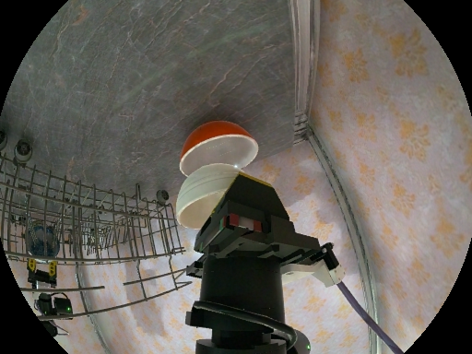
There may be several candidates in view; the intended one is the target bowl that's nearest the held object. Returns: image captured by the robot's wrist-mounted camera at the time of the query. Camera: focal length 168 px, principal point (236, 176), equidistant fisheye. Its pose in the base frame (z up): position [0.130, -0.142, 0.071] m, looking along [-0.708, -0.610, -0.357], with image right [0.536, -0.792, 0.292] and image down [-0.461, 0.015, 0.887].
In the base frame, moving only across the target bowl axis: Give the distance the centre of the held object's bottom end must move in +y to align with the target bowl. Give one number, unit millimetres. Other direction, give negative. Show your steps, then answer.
Move right ≈ 18.7 mm, along [0.57, -0.82, 0.00]
Move away from the camera ≈ -9.9 mm, along [-0.82, -0.57, 0.00]
y: 18.7 × -0.82 + -9.9 × -0.57 = -9.7 mm
Answer: -9.7

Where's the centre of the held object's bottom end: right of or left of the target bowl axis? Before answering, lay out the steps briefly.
Leading end at (210, 174), target bowl at (220, 161)
Gap along the axis ≈ 10.9 mm
Pushed straight in, it lands at (209, 167)
Its miss has a component of 12.7 px left
Scale that way ≈ 0.68 px/mm
Offset = 12.7 / 0.68 = 18.7 mm
Answer: left

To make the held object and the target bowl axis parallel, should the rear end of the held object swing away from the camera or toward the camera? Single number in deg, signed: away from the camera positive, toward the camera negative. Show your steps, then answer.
If it were straight, the held object would be seen about 66° from end-on
It's seen about 55° from end-on
Its rear end leans 66 - 55 = 11° toward the camera, so its leading end points away from the camera
Answer: 11

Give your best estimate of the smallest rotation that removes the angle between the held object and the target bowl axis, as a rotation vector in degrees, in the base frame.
[6, -10, 0]

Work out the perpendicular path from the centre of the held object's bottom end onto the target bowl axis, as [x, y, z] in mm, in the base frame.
[18.8, -9.7, 0.0]

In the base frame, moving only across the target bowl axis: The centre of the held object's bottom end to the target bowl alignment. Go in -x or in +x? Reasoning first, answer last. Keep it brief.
Move right ≈ 18.7 mm, along [0.57, -0.82, 0.00]
Move away from the camera ≈ -9.9 mm, along [-0.82, -0.57, 0.00]
x: 18.7 × 0.57 + -9.9 × -0.82 = 18.8 mm
Answer: +x

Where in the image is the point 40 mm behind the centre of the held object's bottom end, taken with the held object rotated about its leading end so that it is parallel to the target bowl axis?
(217, 199)

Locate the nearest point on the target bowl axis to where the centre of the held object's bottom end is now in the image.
(222, 167)
